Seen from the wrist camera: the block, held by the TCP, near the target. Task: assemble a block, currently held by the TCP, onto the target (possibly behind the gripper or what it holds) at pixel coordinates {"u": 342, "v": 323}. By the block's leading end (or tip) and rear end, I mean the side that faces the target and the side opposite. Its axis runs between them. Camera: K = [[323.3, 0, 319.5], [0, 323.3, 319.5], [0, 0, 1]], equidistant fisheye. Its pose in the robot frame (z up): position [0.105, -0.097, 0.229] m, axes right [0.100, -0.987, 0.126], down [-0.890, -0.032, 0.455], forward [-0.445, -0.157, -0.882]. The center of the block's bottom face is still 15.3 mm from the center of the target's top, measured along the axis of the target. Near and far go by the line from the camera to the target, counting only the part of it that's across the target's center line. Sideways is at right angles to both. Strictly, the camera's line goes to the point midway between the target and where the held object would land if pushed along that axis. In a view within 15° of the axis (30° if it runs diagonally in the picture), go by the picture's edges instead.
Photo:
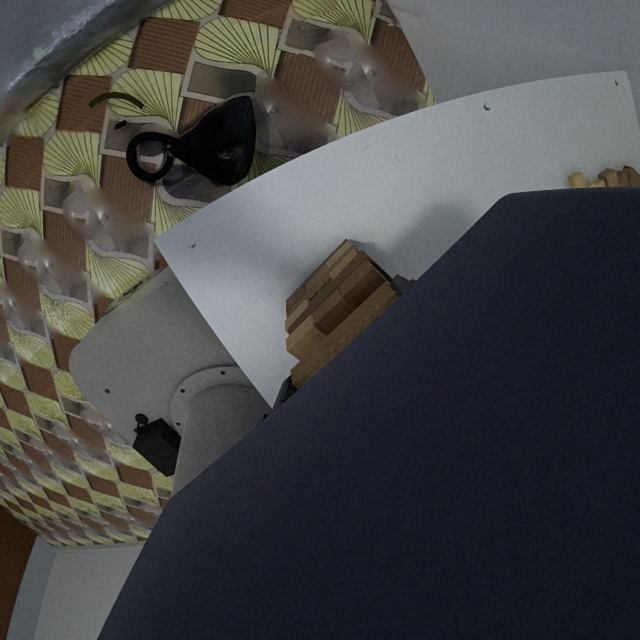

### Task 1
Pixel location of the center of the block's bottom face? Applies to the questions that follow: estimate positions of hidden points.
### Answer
(350, 339)
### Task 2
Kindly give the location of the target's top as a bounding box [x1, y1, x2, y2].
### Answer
[313, 296, 371, 348]
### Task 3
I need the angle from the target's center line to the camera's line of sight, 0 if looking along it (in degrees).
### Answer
30
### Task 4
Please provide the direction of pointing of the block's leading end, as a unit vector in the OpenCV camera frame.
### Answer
[-0.13, -0.47, 0.87]
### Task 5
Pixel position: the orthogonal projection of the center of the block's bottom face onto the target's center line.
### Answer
(348, 337)
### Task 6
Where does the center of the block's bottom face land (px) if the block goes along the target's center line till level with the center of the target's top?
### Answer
(344, 325)
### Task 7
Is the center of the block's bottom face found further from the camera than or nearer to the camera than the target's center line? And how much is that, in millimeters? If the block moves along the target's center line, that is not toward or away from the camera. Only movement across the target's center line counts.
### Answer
1.6 mm further
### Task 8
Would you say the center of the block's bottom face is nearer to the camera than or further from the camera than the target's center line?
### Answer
further
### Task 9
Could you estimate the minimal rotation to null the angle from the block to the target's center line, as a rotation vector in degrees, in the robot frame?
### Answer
[0, 1, 0]
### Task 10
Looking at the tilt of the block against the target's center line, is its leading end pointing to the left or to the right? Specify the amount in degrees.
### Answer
0°
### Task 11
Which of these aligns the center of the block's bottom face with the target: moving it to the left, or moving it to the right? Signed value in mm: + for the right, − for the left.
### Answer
-0.5
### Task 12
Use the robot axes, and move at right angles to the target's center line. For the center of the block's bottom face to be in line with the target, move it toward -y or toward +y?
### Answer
+y
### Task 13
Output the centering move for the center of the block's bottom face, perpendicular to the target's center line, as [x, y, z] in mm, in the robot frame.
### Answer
[1.2, 1.2, 0.0]
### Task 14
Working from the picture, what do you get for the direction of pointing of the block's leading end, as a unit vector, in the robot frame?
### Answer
[0.01, 0.01, -1.00]
